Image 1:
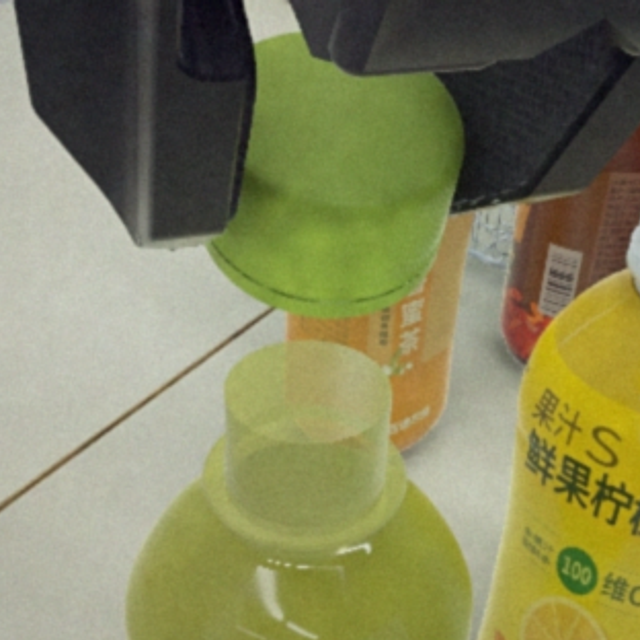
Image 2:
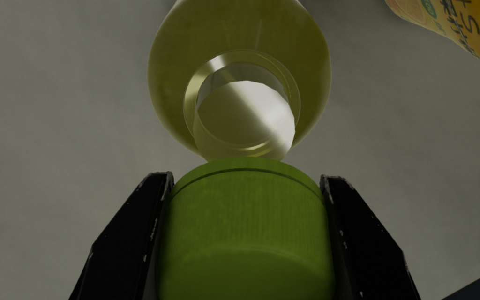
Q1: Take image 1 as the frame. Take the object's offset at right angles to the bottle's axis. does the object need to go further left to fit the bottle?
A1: yes

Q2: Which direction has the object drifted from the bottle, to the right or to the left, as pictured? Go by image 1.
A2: It has drifted to the right.

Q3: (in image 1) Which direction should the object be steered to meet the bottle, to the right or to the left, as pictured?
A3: It should be steered to the left.

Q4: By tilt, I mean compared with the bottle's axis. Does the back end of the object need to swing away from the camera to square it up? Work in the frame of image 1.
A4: Yes

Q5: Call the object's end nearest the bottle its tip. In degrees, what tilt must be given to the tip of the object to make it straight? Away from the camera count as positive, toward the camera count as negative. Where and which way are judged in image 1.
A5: -19.0°

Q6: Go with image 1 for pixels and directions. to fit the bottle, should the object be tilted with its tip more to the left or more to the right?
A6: right

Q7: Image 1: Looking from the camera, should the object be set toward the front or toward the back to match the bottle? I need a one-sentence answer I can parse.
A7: It should be set toward the back.

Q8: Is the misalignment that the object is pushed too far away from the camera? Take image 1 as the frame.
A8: No

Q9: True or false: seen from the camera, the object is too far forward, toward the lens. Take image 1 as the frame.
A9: True
